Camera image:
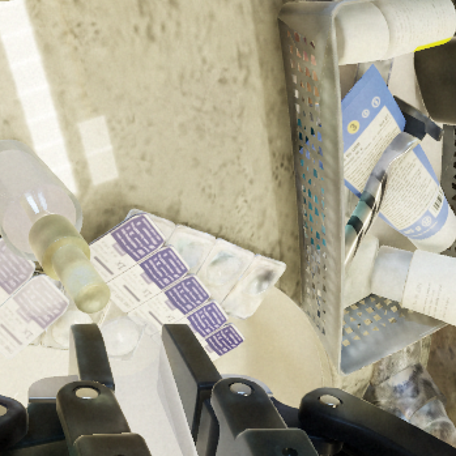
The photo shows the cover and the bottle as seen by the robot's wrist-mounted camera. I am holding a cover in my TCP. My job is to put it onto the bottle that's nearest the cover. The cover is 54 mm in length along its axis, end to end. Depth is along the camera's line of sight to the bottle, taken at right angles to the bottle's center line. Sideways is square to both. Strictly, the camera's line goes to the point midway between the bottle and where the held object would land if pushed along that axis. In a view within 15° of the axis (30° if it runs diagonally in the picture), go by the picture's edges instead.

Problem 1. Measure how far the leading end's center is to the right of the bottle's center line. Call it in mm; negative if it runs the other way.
-0.5
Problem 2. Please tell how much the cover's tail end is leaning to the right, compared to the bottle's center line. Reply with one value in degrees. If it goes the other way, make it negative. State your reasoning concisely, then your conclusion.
Leading end at [123, 346]
30 mm back along its center line: [143, 422]
If it were straight, that would be at [168, 415]
The difference has a component of 25.1 px to the left
At about 4.14 px/mm, that's 25.1 / 4.14 = 6.1 mm
Its tail end leans asin(6.1 / 30) = 12° that way, so its leading end points to the right
Answer: -12
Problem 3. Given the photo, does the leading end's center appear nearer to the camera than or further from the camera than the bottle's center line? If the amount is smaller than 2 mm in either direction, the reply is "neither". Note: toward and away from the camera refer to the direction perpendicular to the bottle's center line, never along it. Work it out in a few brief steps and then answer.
Leading end at [123, 346], bottle at [94, 299]
Gap along the axis ≈ 29.9 mm
Pushed straight on, it lands at [88, 294]
Its miss has a component of 7.0 px nearer to the camera
Scale that way ≈ 2.56 px/mm
Offset = 7.0 / 2.56 = 2.7 mm
Answer: nearer
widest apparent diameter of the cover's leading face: 77 px
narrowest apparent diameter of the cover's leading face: 59 px
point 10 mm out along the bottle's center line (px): [105, 315]
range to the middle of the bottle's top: 20.0 cm
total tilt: 12 degrees
